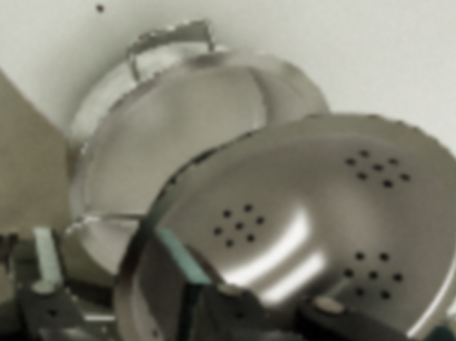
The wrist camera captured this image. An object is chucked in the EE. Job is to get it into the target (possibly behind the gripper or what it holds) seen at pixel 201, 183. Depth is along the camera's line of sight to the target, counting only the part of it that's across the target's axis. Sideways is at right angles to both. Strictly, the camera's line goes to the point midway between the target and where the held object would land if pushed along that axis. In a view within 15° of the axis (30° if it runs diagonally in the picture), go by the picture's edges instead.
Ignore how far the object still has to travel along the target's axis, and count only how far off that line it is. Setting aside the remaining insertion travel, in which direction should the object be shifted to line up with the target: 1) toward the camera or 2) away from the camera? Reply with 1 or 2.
1
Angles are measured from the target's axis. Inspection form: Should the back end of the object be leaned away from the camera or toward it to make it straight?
The back end should be leaned 6° away from the camera.
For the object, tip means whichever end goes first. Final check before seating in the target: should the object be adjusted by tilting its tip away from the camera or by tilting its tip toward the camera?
It should be adjusted by tilting its tip 6° toward the camera.
